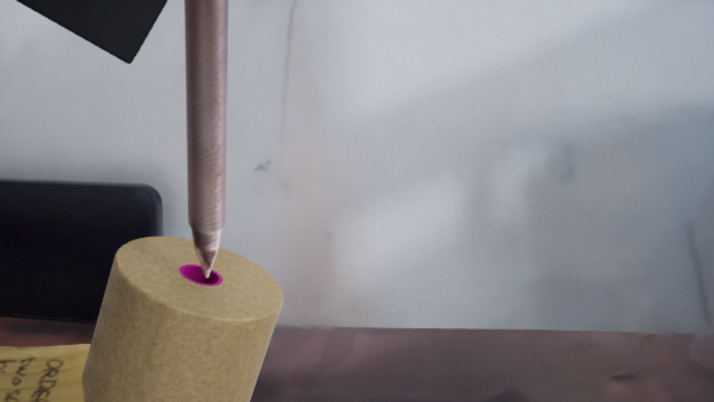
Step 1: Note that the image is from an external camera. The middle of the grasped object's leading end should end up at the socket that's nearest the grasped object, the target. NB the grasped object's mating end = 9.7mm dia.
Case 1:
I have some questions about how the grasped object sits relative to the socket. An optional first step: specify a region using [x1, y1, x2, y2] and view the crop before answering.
[140, 170, 300, 330]
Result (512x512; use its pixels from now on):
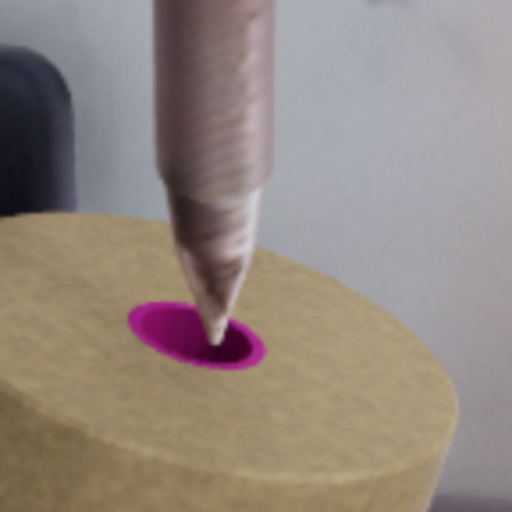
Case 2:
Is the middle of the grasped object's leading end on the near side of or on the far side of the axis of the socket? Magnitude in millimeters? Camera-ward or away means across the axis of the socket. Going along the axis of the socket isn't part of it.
7.8 mm to the near side
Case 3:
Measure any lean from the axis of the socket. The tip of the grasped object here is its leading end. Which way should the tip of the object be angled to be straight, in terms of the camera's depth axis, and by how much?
Toward the camera, 21°
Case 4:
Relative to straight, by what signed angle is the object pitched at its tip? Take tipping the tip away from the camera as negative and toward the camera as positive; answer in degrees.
-21°
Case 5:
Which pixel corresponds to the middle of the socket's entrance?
(196, 335)
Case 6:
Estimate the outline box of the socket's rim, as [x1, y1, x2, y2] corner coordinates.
[140, 307, 252, 363]
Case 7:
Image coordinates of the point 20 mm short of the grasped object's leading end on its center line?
(215, 168)
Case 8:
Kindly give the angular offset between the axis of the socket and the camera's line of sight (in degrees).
66
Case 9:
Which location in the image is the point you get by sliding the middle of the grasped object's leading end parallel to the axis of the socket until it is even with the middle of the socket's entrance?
(204, 375)
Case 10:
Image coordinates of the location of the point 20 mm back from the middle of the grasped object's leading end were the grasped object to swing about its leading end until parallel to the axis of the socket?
(278, 135)
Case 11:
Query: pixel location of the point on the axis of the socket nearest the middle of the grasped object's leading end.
(207, 301)
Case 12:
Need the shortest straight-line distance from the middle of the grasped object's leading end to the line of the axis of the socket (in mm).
8.0
